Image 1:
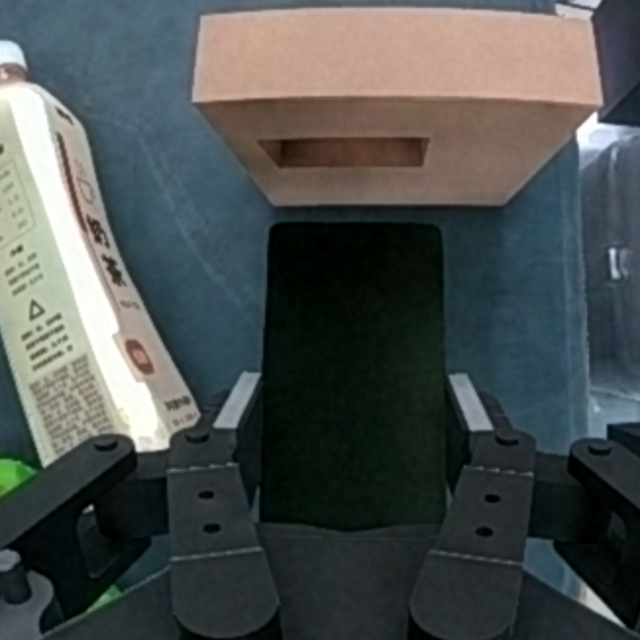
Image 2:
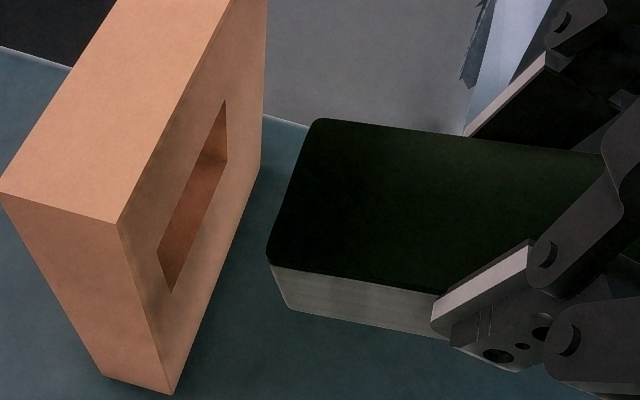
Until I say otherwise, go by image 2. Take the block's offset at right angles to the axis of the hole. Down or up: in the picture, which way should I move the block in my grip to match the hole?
down
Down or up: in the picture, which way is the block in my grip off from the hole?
up
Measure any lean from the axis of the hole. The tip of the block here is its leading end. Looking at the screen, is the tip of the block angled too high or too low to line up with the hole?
Too low
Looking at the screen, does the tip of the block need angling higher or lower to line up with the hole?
Higher
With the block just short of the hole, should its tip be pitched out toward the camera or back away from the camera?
Out toward the camera
